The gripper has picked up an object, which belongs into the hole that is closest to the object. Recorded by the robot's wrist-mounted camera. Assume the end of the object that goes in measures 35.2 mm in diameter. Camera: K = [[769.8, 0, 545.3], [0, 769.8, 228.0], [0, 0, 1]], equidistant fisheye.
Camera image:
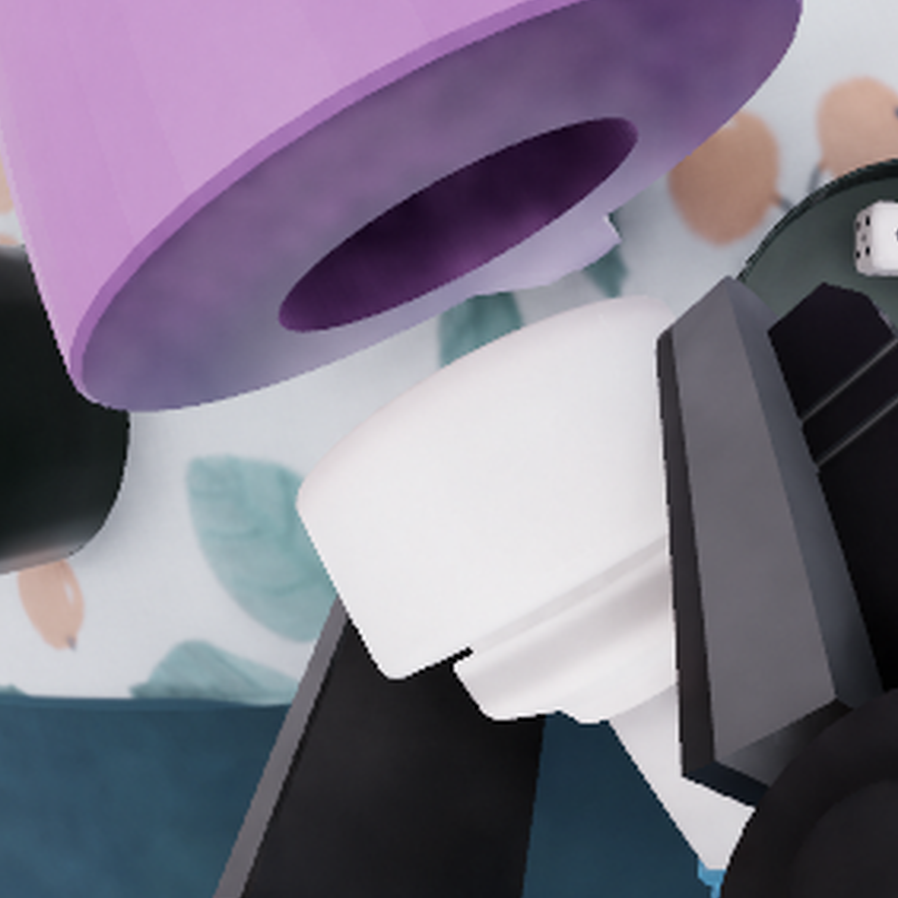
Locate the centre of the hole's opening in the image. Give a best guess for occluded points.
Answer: (463, 234)

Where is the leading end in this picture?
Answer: (489, 420)

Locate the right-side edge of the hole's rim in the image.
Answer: (636, 142)

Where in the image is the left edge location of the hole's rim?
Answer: (288, 330)

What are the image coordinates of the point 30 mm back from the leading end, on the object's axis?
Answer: (679, 728)

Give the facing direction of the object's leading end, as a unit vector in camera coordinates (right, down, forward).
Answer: [-0.50, -0.75, 0.42]

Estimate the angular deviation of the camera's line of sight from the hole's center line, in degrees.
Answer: 77.1°

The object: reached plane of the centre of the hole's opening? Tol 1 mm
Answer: No

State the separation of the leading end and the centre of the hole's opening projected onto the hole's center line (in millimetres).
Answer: 16 mm

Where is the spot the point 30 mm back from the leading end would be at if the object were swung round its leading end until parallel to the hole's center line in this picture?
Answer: (661, 706)

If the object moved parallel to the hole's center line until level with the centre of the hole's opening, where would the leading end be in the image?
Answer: (400, 256)

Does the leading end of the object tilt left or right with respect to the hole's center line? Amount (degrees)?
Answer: Left, 1.2°

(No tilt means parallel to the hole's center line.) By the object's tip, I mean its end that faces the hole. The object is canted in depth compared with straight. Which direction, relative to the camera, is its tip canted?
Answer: Away from the camera

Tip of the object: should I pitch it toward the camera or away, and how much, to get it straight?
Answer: Toward, 15.1°

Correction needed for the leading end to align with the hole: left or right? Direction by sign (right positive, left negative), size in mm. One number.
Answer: 6

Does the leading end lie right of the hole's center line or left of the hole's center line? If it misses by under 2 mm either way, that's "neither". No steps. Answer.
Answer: Left

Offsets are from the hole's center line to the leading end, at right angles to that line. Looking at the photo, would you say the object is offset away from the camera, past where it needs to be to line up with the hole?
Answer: No

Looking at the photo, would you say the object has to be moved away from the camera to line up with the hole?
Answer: Yes
